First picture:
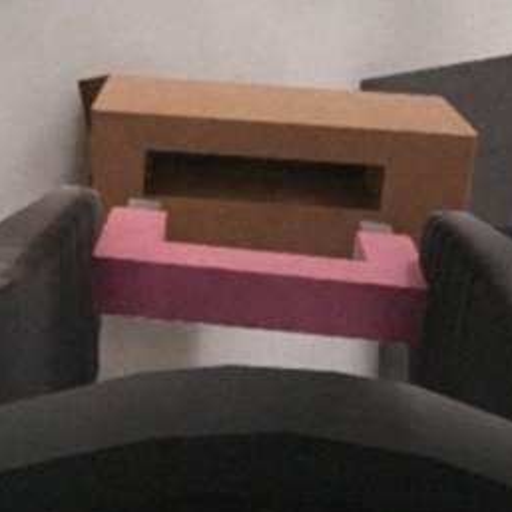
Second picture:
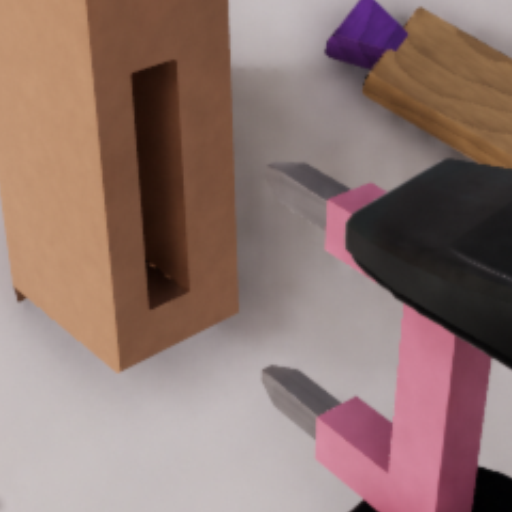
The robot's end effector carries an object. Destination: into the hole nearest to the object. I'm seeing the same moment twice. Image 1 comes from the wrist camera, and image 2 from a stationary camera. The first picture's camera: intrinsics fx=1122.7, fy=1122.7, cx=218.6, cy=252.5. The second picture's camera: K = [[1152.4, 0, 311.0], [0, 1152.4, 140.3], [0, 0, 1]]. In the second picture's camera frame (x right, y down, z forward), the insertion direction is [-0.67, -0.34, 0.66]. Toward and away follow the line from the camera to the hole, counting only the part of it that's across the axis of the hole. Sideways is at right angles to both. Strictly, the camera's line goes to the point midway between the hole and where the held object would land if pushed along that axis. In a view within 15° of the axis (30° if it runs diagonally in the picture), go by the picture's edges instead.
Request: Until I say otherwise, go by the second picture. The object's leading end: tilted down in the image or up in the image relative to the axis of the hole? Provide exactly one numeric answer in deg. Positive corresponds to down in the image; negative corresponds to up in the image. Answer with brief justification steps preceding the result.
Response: Leading end at [268, 275]
30 mm back along its center line: [410, 375]
If it were straight, that would be at [414, 368]
The difference has a component of 7.5 px down in the image
At about 7.6 px/mm, that's 7.5 / 7.6 = 1.0 mm
Its rear end leans asin(1.0 / 30) = 2° that way, so its leading end points up in the image
So: -2

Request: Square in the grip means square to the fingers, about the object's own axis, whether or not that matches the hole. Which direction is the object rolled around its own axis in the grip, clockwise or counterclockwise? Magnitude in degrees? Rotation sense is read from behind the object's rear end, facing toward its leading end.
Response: clockwise, 3°

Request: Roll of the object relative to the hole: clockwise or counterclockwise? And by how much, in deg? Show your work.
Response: Across its leading end, its midline runs from [260, 278] to [276, 272]
Matched to the hole, that would run from [260, 279] to [276, 271]
So it's rolled about 2° clockwise
So: clockwise, 2°
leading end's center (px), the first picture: [257, 217]
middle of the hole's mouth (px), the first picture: [263, 180]
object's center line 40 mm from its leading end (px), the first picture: [260, 301]
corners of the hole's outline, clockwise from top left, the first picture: [145, 149], [385, 165], [380, 210], [142, 195]
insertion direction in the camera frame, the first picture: [0.00, -0.32, 0.95]
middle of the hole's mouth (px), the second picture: [162, 189]
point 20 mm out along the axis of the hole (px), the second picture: [237, 236]
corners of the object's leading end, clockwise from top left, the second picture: [262, 163], [279, 157], [273, 375], [258, 383]
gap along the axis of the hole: 29.0 mm
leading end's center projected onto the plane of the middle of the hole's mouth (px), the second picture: [155, 203]
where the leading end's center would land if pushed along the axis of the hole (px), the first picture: [253, 172]
